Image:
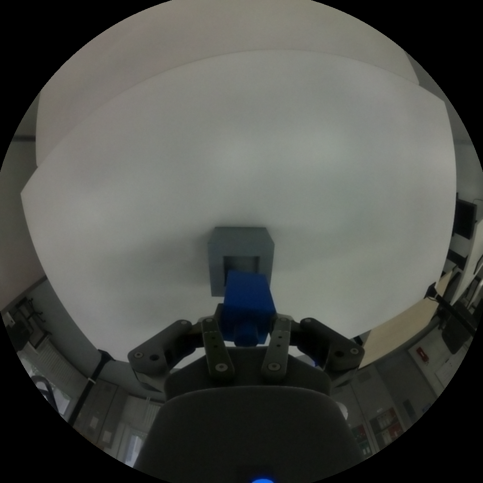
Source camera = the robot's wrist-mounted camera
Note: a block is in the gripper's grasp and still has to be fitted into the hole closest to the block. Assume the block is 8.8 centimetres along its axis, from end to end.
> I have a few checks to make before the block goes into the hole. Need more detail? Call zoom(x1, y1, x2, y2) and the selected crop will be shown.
zoom(170, 240, 330, 400)
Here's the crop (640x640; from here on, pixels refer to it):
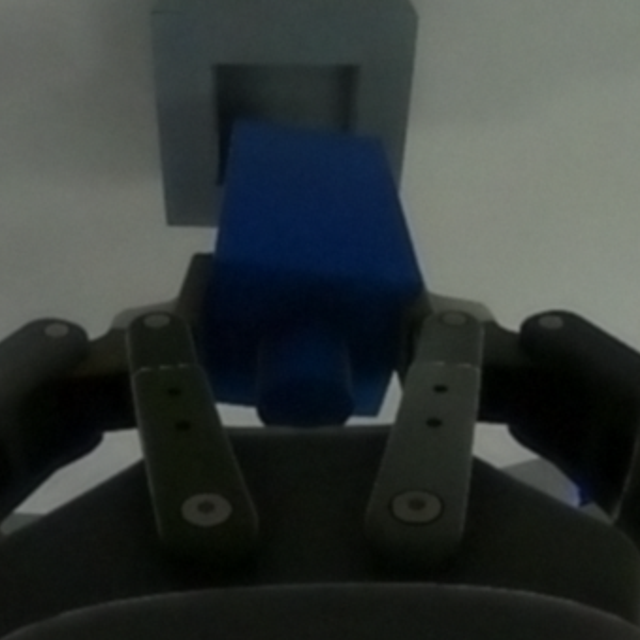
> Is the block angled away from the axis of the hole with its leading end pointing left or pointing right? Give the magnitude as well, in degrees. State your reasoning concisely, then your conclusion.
Leading end at (298, 192)
50 mm back along its center line: (301, 294)
If it were straight, that would be at (304, 308)
The difference has a component of 2.8 px left
At about 4.07 px/mm, that's 2.8 / 4.07 = 0.7 mm
Its rear end leans asin(0.7 / 50) = 1° that way, so its leading end points right
Answer: right, 1°
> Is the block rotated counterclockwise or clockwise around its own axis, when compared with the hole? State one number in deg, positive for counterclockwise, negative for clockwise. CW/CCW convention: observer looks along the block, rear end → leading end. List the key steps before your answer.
Across its leading end, its midline runs from (226, 182) to (368, 201)
Matched to the hole, that would run from (225, 191) to (369, 192)
So it's rolled about 8° clockwise
Answer: -8
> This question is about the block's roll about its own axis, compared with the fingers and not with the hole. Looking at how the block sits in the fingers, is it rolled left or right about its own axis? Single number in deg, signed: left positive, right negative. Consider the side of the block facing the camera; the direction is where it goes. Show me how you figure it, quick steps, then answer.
Across its leading end, its midline runs from (226, 182) to (368, 201)
Square in the fingers, that would run from (225, 193) to (370, 191)
So it's rolled about 9° right
Answer: -9
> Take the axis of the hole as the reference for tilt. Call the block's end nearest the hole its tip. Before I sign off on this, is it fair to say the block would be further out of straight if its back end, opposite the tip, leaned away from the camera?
No
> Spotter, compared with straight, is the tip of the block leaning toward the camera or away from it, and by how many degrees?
Away from the camera, 6°
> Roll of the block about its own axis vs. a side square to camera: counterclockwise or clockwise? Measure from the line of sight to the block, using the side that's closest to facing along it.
clockwise
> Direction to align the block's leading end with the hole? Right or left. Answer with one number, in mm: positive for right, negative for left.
-3.5
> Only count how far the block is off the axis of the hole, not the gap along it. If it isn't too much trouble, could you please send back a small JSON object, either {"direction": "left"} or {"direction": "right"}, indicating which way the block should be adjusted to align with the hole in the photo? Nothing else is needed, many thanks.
{"direction": "left"}
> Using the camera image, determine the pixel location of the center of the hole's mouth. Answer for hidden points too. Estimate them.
(284, 129)
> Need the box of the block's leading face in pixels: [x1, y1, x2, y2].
[218, 117, 383, 258]
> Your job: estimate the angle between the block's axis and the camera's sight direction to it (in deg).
31°
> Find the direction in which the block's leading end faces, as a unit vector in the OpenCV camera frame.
[0.00, -0.26, 0.97]
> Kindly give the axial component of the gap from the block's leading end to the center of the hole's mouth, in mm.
39.1 mm
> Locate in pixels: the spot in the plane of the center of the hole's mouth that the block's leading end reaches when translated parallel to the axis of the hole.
(294, 128)
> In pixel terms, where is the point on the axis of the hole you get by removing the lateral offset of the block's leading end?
(286, 193)
